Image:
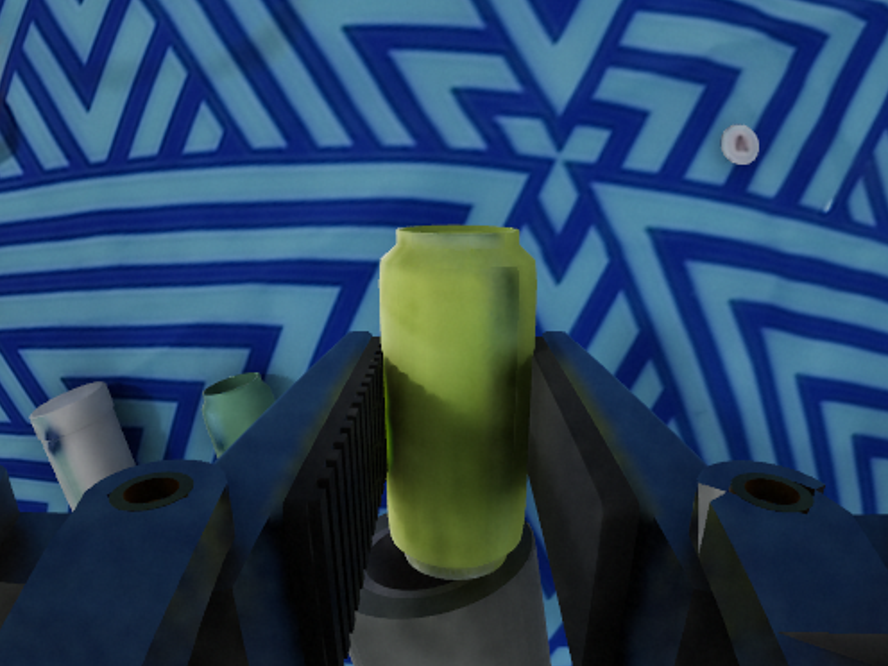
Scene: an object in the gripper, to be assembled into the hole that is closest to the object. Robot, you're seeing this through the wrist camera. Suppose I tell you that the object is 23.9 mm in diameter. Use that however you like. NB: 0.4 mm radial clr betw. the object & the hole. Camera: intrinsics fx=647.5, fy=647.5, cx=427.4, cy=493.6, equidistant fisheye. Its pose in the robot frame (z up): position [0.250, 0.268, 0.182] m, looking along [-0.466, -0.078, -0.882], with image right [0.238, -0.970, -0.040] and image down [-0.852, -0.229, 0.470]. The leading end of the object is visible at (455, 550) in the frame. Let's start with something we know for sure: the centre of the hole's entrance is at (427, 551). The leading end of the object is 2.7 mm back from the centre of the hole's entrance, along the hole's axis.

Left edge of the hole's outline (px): (364, 565)
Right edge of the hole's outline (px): (490, 536)
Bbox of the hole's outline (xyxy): [364, 517, 491, 590]
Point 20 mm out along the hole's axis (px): (404, 457)
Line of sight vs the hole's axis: 58°
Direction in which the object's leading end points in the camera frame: [0.01, 0.89, 0.47]
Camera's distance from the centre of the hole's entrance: 12.4 cm
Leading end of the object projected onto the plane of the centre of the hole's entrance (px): (458, 562)

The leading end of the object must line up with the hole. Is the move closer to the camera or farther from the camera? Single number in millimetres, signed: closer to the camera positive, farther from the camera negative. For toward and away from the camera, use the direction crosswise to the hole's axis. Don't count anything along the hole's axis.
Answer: -6.5

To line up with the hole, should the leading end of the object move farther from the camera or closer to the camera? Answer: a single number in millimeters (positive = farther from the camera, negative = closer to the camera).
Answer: +6.5

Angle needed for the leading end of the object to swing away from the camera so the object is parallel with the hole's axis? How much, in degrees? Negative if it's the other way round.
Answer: -1

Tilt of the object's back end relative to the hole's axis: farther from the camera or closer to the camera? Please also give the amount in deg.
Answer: Closer, 1°

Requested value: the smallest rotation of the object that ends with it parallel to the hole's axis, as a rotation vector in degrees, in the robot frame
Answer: [0, 0, 11]

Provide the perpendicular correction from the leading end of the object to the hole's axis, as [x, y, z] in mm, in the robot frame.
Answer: [-2.6, 5.5, -5.6]

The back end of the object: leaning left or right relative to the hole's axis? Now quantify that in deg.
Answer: Right, 11°

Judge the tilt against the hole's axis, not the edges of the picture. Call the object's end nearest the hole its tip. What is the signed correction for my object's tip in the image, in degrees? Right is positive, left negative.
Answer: 11°

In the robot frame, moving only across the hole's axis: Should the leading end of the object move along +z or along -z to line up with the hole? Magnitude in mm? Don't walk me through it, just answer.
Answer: -z, 5.6 mm
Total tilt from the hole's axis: 11°
